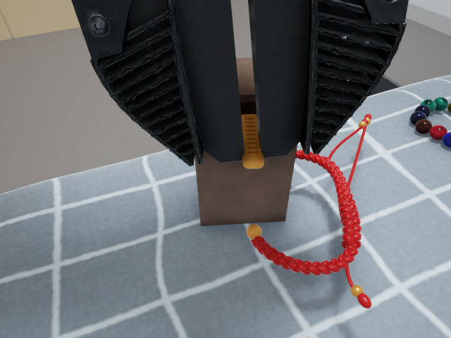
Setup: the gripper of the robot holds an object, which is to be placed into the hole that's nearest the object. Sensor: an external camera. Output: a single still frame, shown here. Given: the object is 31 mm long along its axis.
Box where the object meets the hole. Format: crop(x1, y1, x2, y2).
crop(210, 80, 310, 180)
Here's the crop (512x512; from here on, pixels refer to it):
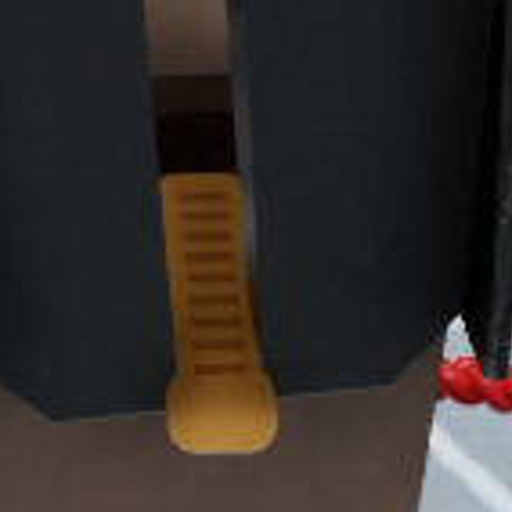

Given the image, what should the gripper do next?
Tilt the object's back end 3° right, pivoting on its leading end. Move the object 2.3 mm closer to the camera. Then push it straight in.

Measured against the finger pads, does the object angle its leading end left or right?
right

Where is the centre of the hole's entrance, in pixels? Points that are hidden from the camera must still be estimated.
(194,142)

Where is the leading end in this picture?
(198,185)

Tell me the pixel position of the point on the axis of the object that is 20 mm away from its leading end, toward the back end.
(214,342)

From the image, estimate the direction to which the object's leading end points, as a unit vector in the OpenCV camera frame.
[-0.01, -0.66, 0.75]

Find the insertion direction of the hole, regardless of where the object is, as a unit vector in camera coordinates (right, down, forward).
[-0.07, -0.66, 0.75]

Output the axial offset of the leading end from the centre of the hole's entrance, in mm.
2.7

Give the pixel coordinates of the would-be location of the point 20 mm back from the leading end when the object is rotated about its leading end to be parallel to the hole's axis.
(231,340)

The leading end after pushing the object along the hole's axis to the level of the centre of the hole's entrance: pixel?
(194,167)
